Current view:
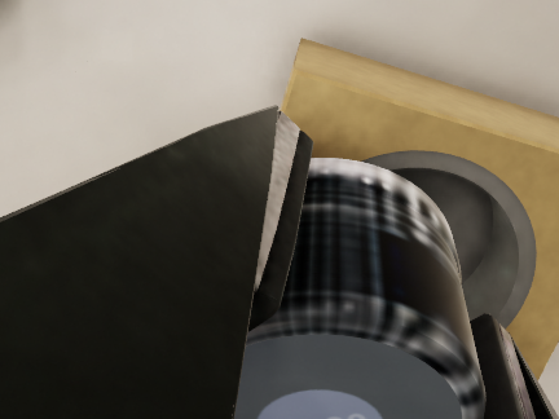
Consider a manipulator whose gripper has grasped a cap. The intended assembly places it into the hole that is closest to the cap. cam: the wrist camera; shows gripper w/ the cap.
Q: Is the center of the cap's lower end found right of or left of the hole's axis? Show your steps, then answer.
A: Leading end at [323, 262], hole at [409, 268]
Gap along the axis ≈ 11.6 mm
Pushed straight in, it lands at [323, 216]
Its miss has a component of 76.5 px left
Scale that way ≈ 6.79 px/mm
Offset = 76.5 / 6.79 = 11.3 mm
Answer: Left
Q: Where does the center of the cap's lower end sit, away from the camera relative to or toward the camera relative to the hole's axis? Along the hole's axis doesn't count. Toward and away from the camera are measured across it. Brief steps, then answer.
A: Leading end at [323, 262], hole at [409, 268]
Gap along the axis ≈ 11.6 mm
Pushed straight in, it lands at [323, 216]
Its miss has a component of 64.3 px toward the camera
Scale that way ≈ 5.98 px/mm
Offset = 64.3 / 5.98 = 10.8 mm
Answer: Toward
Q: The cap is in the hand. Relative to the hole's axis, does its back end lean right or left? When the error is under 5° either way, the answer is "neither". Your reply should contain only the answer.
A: neither
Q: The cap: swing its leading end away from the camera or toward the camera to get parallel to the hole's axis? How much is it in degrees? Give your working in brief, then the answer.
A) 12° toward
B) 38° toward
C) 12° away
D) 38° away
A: Leading end at [323, 262]
10 mm back along its center line: [322, 331]
If it were straight, that would be at [324, 316]
The difference has a component of 15.6 px away from the camera
At about 7.96 px/mm, that's 15.6 / 7.96 = 2.0 mm
Its back end leans asin(2.0 / 10) = 12° that way, so its leading end points toward the camera
Answer: C
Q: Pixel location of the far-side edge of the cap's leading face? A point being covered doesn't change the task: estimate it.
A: [343, 347]
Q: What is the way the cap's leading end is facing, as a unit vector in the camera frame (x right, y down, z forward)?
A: [0.00, -0.47, 0.88]
